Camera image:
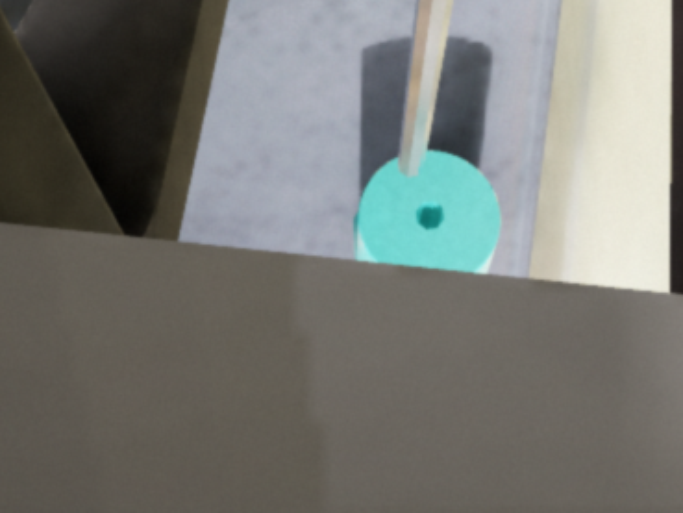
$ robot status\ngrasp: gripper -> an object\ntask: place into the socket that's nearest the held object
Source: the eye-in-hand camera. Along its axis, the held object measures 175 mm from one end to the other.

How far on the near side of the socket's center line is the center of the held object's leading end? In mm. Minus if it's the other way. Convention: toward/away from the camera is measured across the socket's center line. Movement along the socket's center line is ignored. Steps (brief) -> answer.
Leading end at (410, 166), socket at (429, 215)
Gap along the axis ≈ 26.8 mm
Pushed straight in, it lands at (404, 218)
Its miss has a component of 7.2 px to the near side
Scale that way ≈ 4.36 px/mm
Offset = 7.2 / 4.36 = 1.7 mm
Final answer: 1.7
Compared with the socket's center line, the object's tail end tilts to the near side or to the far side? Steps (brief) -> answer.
Leading end at (410, 166)
50 mm back along its center line: (427, 50)
If it were straight, that would be at (426, 31)
The difference has a component of 18.1 px to the near side
At about 5.46 px/mm, that's 18.1 / 5.46 = 3.3 mm
Its tail end leans asin(3.3 / 50) = 4° that way, so its leading end points to the far side
Final answer: near side
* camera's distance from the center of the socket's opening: 23.2 cm
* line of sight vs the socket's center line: 22°
